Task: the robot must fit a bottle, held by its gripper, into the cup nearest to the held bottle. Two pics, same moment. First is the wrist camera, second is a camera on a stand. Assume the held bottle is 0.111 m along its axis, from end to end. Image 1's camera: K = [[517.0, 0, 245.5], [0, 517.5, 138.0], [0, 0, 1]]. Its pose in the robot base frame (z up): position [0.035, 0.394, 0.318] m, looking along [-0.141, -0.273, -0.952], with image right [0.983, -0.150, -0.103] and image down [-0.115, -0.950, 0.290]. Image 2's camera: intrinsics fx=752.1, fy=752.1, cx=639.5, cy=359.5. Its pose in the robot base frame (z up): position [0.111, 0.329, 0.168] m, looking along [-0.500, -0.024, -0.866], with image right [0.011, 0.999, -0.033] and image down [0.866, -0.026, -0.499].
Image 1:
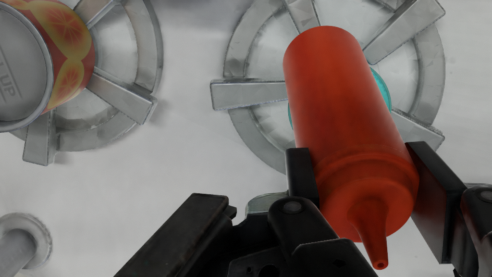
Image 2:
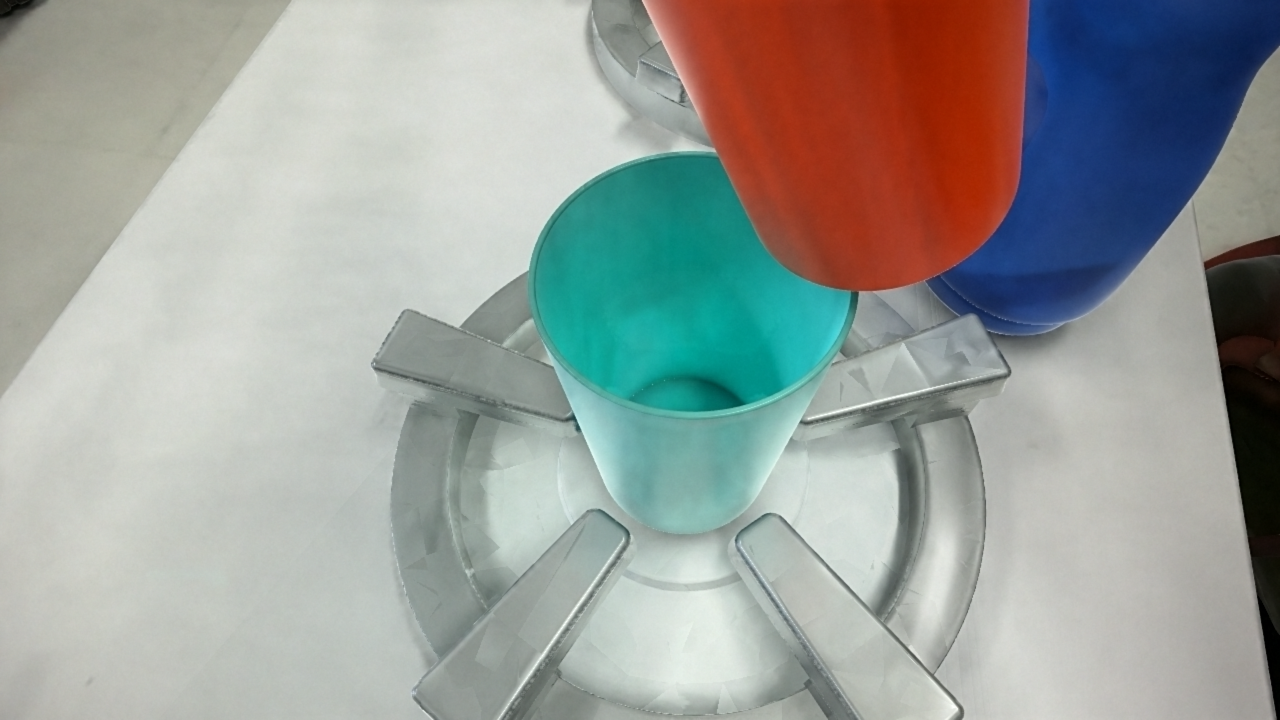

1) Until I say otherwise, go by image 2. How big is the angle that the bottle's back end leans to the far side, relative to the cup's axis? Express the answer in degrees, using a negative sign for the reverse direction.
-10
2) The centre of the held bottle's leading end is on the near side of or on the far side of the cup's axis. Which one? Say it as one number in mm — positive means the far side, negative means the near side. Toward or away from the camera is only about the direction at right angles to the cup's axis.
11
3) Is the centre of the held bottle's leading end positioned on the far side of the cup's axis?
yes
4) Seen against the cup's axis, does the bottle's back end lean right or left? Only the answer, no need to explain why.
left
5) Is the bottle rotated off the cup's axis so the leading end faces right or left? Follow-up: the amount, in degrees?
right, 19°
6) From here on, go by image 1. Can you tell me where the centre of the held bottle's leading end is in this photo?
[322, 62]
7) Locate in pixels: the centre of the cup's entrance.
[339, 109]
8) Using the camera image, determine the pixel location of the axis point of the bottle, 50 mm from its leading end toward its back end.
[343, 129]
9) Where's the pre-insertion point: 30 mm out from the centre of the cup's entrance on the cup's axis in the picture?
[344, 126]
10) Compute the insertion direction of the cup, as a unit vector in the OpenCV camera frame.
[0.10, -0.29, 0.95]
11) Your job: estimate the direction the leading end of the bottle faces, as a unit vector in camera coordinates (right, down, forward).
[-0.03, -0.59, 0.80]
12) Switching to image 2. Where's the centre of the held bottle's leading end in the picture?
[876, 178]
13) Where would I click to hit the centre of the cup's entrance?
[691, 269]
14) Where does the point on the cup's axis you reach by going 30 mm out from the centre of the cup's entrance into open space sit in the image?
[698, 105]
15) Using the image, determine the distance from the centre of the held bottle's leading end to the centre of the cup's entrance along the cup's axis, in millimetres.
12 mm
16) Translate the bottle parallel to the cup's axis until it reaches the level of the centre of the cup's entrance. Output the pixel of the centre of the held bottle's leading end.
[857, 234]
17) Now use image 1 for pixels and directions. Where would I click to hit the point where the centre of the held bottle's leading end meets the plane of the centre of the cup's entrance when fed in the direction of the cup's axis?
[321, 58]
